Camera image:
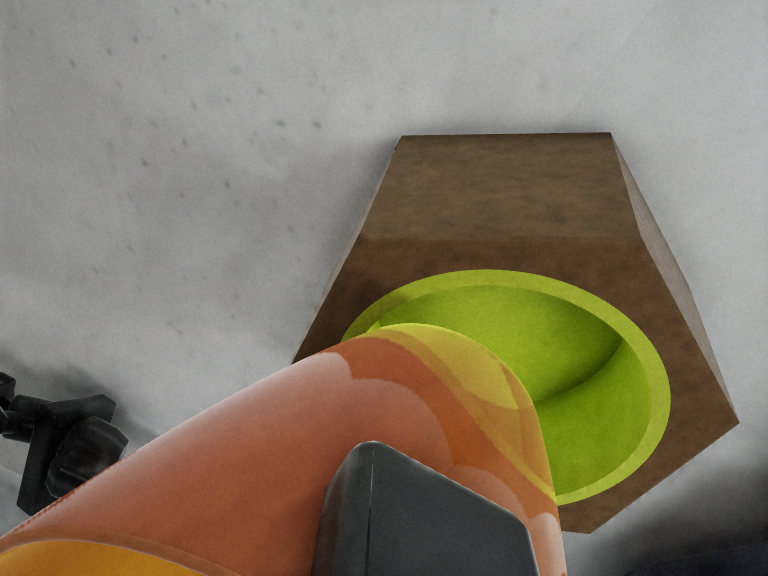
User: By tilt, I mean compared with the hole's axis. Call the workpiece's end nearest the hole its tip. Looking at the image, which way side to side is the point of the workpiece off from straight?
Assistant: Right

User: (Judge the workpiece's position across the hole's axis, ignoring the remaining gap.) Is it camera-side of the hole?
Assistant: Yes.

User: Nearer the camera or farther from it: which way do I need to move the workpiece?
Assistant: Farther from it.

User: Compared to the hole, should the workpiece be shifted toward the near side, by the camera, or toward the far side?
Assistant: Toward the far side, 3.4 mm.

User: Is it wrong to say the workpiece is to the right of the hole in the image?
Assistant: Yes

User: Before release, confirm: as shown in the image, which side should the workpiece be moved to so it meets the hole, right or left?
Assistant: Right

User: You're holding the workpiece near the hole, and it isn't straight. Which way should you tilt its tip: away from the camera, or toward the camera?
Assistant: toward
